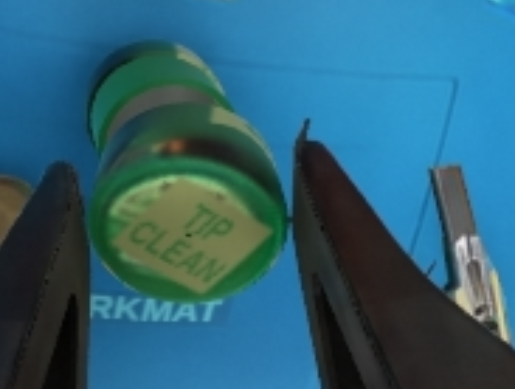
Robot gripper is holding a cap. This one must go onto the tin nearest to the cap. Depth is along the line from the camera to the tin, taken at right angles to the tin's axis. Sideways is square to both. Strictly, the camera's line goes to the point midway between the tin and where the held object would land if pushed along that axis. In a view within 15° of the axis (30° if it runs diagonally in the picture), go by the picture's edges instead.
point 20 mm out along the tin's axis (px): (195, 196)
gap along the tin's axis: 10.2 mm
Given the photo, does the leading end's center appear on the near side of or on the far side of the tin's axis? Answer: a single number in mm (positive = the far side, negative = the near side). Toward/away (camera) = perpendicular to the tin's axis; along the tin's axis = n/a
2.7
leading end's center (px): (187, 182)
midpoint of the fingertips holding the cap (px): (186, 177)
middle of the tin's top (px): (170, 145)
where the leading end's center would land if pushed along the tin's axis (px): (175, 157)
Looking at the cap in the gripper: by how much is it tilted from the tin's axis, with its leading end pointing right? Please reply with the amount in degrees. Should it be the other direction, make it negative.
11
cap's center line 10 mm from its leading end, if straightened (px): (201, 210)
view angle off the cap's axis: 28 degrees
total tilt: 12 degrees
